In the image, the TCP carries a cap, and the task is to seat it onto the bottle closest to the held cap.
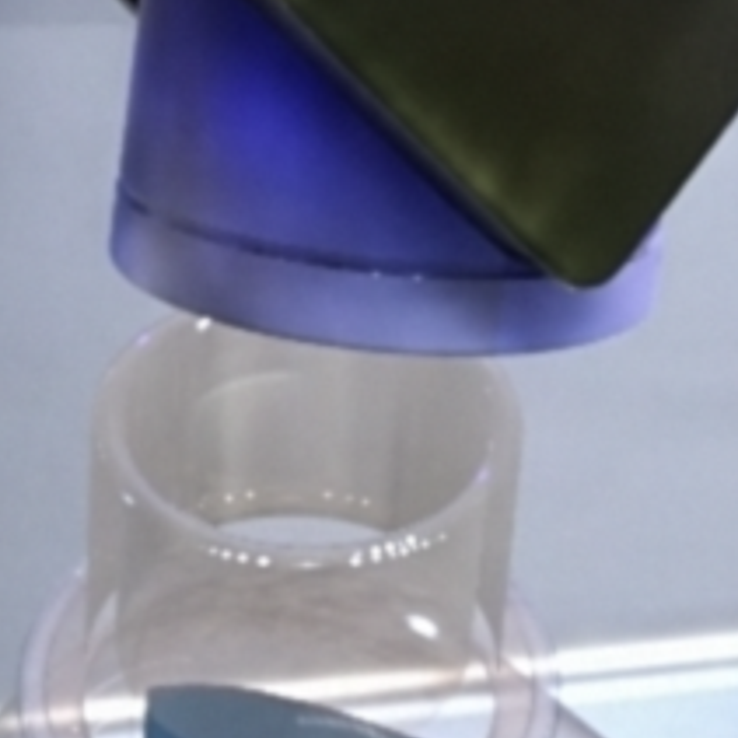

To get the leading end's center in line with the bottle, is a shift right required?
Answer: No
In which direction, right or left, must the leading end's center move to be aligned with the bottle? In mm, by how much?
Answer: Left, 3.7 mm
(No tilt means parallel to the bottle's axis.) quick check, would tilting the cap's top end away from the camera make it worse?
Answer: yes
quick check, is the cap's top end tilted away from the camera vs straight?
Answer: yes
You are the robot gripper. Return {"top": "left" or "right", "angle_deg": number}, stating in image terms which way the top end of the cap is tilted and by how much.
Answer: {"top": "right", "angle_deg": 2}
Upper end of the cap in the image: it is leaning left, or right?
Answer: right
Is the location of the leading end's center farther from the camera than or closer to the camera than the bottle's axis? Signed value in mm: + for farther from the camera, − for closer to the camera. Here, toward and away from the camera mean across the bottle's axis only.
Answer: -2.0
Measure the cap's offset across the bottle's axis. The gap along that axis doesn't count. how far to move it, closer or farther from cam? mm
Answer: farther, 2.0 mm
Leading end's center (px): (383, 272)
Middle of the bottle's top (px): (308, 414)
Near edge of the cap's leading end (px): (385, 356)
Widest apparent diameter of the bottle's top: 431 px
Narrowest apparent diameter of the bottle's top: 282 px
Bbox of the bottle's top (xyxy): [91, 284, 521, 567]
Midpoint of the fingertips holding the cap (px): (502, 55)
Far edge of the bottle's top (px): (320, 283)
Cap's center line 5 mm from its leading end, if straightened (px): (389, 197)
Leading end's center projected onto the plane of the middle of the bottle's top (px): (370, 439)
